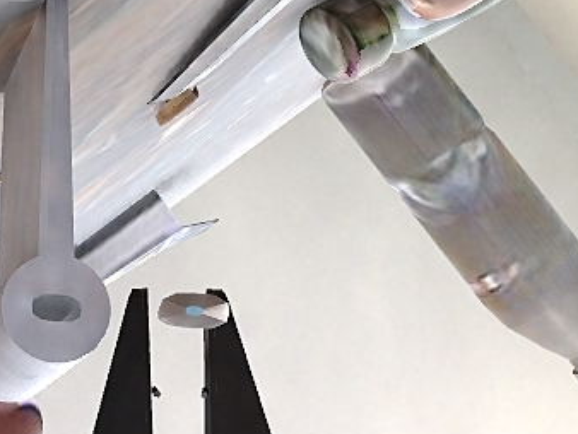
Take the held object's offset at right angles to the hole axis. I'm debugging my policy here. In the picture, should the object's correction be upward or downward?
Upward

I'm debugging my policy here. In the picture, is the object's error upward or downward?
Downward

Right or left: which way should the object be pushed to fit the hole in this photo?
It should be pushed to the left.

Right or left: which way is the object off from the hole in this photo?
It's off to the right.

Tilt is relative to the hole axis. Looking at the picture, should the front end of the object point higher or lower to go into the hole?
lower

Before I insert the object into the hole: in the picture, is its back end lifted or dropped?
Dropped

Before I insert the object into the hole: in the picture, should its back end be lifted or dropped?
Lifted

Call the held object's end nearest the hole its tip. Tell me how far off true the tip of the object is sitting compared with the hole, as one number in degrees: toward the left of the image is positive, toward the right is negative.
-15°

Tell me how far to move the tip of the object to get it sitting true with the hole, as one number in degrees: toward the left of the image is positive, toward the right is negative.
15°

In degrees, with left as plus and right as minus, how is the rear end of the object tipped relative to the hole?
+15°
